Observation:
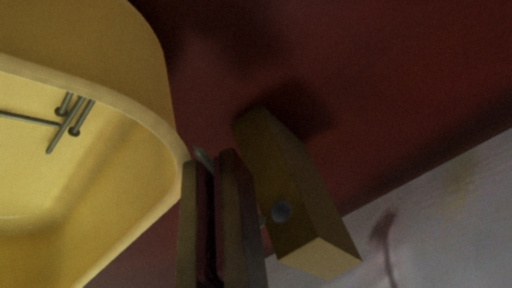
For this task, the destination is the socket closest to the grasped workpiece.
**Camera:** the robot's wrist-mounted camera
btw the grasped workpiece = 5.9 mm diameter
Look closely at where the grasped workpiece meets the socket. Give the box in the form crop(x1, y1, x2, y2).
crop(230, 180, 330, 280)
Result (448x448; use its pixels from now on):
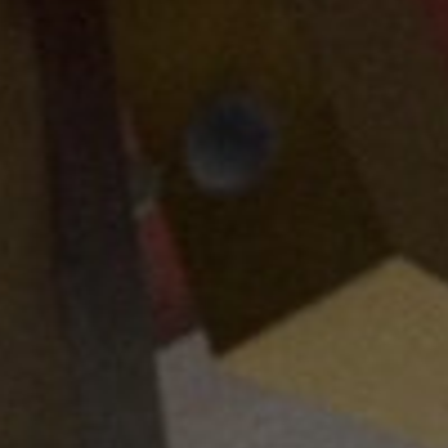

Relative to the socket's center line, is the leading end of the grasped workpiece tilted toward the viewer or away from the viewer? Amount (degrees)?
Unclear from this view: somewhere between 14.0° toward and 17.0° away. A closer look or another angle would help.

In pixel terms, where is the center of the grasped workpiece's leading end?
(131, 186)

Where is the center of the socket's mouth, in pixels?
(227, 142)

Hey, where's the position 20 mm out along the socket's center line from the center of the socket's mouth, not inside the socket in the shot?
(118, 80)

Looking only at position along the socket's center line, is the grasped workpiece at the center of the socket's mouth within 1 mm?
No

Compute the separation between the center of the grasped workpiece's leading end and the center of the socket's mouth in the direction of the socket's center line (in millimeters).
12.6 mm

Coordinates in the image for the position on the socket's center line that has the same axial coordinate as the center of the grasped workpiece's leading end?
(161, 104)

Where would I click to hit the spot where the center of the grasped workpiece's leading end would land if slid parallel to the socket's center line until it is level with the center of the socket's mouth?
(199, 219)

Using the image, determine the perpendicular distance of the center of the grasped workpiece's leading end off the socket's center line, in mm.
8.0 mm
